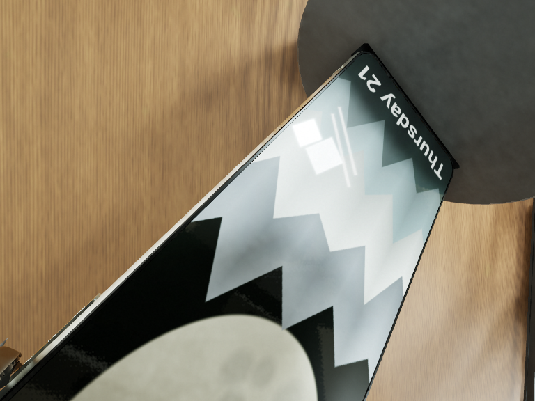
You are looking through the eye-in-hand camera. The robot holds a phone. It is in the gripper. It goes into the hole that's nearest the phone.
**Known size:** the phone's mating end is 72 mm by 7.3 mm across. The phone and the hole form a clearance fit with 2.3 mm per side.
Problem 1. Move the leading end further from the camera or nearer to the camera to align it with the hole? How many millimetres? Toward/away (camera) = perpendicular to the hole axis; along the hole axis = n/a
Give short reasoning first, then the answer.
Leading end at (410,112), hole at (408,114)
Gap along the axis ≈ 2.4 mm
Pushed straight in, it lands at (412,109)
Its miss has a component of 7.0 px nearer to the camera
Scale that way ≈ 1.62 px/mm
Offset = 7.0 / 1.62 = 4.3 mm
Answer: further, 4.3 mm
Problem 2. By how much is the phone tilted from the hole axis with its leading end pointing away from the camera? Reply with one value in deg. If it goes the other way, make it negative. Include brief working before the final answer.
Leading end at (410,112)
50 mm back along its center line: (355,200)
If it were straight, that would be at (356,199)
The difference has a component of 0.8 px further from the camera
At about 1.1 px/mm, that's 0.8 / 1.1 = 0.7 mm
Its rear end leans asin(0.7 / 50) = 1° that way, so its leading end points nearer to the camera
Answer: -1
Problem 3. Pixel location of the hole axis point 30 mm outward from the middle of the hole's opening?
(380,158)
